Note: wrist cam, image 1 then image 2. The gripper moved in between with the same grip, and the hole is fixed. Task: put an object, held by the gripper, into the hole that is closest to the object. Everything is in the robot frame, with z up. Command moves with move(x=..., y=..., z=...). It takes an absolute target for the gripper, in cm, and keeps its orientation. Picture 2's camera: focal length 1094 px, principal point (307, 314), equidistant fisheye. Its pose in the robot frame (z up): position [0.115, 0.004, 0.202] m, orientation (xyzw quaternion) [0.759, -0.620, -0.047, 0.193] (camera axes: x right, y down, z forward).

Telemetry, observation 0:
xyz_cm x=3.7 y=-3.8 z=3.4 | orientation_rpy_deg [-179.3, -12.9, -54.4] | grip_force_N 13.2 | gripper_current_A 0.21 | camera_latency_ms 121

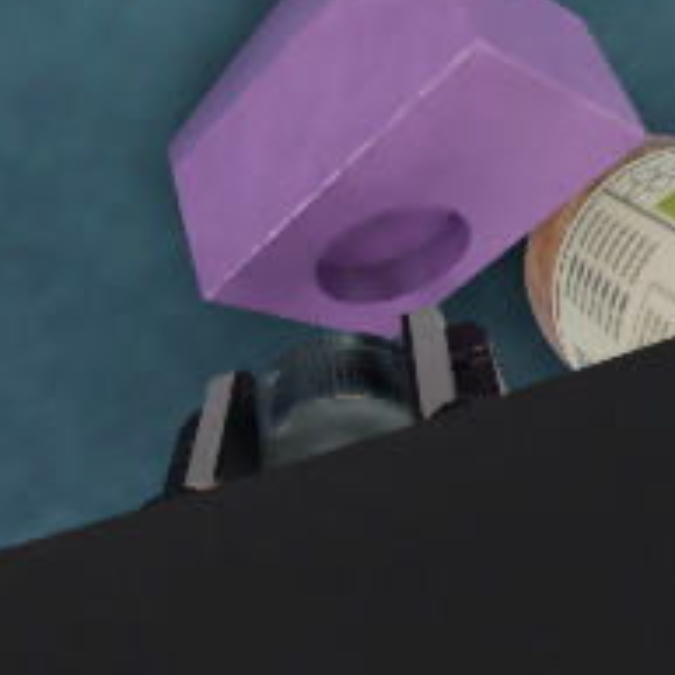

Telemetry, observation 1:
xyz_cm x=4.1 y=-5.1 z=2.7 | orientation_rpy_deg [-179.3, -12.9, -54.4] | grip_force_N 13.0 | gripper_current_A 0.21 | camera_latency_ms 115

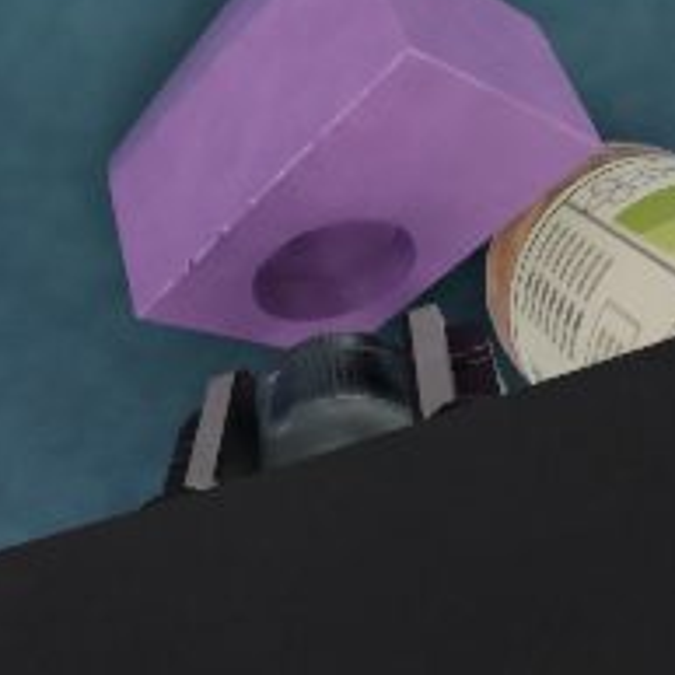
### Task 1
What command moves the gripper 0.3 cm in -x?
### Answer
move(x=3.8, y=-5.1, z=2.7)

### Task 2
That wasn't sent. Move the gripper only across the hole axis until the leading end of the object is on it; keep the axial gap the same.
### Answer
move(x=4.8, y=-5.3, z=3.2)
